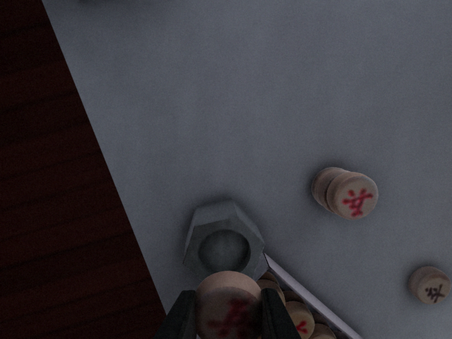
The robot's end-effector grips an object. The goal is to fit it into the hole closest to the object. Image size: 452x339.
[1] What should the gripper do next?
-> Swing the object's tail end 6° right, pivoting on its leading end. Move the object 0.63 cm to the far side. Then push it straight in.

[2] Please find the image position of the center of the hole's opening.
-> [224, 254]

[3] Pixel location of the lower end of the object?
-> [228, 299]

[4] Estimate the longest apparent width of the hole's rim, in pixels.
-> 54

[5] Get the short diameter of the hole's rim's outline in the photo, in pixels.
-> 48

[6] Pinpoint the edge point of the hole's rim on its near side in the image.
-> [220, 229]

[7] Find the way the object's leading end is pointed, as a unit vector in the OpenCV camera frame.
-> [0.03, -0.20, 0.98]

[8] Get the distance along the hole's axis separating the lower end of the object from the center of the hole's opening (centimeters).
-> 4.30

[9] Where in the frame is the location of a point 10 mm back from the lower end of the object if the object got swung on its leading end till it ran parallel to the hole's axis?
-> [231, 320]

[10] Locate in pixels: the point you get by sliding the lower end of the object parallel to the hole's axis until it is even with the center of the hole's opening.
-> [221, 243]
